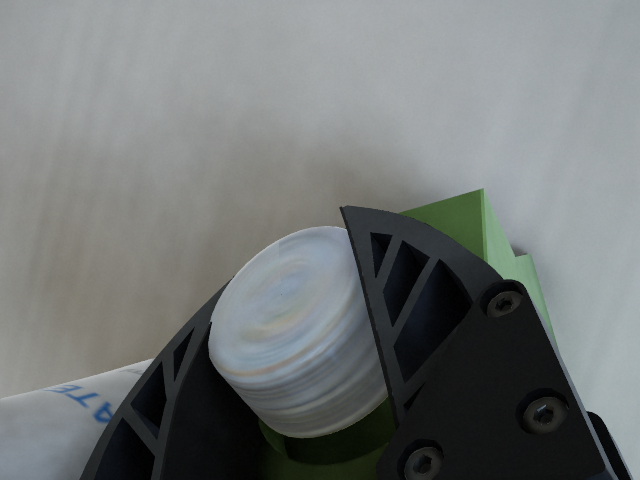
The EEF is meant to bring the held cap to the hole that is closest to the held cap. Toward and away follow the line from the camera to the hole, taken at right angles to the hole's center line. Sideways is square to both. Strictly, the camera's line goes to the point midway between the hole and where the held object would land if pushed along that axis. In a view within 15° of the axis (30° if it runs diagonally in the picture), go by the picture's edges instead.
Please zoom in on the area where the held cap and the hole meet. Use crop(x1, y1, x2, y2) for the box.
crop(110, 120, 470, 480)
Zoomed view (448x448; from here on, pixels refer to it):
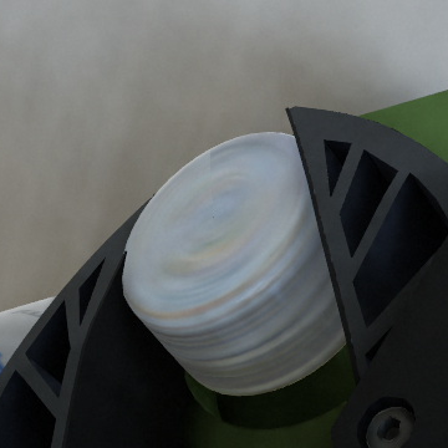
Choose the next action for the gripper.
Tilt the held cap's tail end 3.6° right and 2.8° to the near side, pivoting on its leading end. Move the held cap 2 mm to the near side. Then push it straight in.
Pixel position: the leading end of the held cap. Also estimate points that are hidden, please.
[279, 290]
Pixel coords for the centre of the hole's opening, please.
[293, 310]
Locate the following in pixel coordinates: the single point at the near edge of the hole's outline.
[356, 393]
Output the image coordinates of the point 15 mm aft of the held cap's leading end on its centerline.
[232, 238]
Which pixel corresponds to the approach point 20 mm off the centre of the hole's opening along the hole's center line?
[238, 239]
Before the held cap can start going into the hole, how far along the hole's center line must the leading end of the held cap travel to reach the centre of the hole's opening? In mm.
3 mm
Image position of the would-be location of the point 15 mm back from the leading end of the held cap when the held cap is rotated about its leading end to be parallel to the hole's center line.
[238, 237]
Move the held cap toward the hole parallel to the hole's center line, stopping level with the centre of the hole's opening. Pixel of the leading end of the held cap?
[288, 301]
